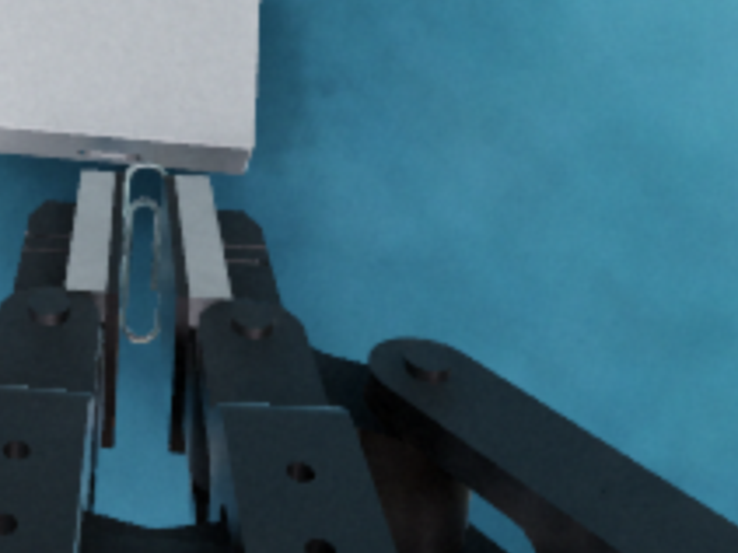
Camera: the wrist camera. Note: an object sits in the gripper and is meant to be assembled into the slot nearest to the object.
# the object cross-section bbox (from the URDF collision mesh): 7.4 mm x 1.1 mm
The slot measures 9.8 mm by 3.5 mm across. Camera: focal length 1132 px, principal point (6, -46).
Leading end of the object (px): (148, 160)
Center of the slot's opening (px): (109, 155)
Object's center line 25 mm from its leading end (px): (137, 322)
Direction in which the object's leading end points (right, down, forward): [0.11, -0.94, 0.33]
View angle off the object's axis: 80.2 deg
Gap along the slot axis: 1.4 mm
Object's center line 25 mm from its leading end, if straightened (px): (136, 321)
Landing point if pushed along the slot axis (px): (148, 152)
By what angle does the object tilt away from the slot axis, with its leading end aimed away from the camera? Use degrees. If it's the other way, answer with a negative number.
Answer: -3.3
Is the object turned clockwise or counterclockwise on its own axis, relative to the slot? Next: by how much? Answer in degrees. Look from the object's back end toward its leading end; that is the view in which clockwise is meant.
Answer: Unclear from this view: somewhere between 17.0 deg clockwise and 19.0 deg counterclockwise. I'd look again from closer, or from another side.
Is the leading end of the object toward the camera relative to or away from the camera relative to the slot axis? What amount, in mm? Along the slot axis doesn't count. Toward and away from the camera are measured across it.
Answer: Can't tell exactly from this view: somewhere between 7.0 mm toward and 4.0 mm away. A closer look or another angle would help.
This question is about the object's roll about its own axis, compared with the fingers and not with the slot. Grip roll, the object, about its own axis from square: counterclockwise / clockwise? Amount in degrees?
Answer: Can't tell exactly from this view: probably between 15.0 deg clockwise and 21.0 deg counterclockwise. I'd look again from closer, or from another side.
